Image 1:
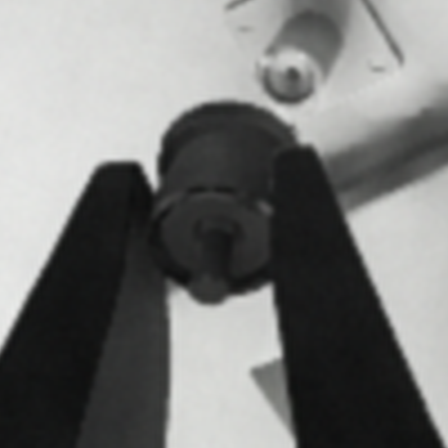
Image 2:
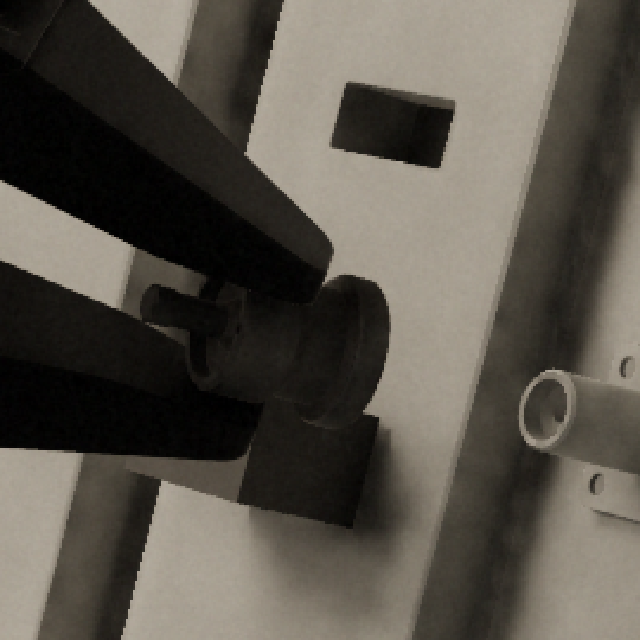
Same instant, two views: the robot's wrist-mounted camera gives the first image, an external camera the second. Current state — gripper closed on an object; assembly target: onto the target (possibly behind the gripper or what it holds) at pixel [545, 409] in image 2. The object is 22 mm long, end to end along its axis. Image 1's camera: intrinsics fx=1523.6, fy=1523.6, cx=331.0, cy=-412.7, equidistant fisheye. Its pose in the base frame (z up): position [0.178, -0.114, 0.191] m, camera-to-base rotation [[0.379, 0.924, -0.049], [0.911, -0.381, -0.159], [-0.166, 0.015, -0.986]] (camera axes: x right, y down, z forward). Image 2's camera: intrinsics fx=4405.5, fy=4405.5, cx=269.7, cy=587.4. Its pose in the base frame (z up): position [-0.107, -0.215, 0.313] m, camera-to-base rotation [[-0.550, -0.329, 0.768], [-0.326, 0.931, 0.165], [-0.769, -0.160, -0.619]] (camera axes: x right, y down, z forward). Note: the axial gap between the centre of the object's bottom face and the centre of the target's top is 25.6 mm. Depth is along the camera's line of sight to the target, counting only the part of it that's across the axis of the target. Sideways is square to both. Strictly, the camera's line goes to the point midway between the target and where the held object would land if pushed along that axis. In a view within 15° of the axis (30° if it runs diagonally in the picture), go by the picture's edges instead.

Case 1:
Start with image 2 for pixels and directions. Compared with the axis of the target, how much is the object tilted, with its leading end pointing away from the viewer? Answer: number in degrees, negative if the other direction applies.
-14
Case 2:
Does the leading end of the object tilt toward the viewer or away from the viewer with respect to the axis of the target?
Toward
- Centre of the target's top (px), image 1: (288, 80)
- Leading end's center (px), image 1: (232, 157)
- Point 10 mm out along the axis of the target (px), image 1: (270, 109)
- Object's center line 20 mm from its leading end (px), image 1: (210, 278)
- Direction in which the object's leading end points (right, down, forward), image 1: [0.04, -0.22, 0.97]
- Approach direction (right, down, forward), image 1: [0.17, -0.02, 0.99]
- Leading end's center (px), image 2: (355, 355)
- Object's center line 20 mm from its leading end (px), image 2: (167, 307)
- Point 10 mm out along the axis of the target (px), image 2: (470, 390)
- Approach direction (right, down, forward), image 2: [0.77, 0.16, 0.62]
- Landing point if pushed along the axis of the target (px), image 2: (550, 405)
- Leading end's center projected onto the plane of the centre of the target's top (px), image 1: (281, 77)
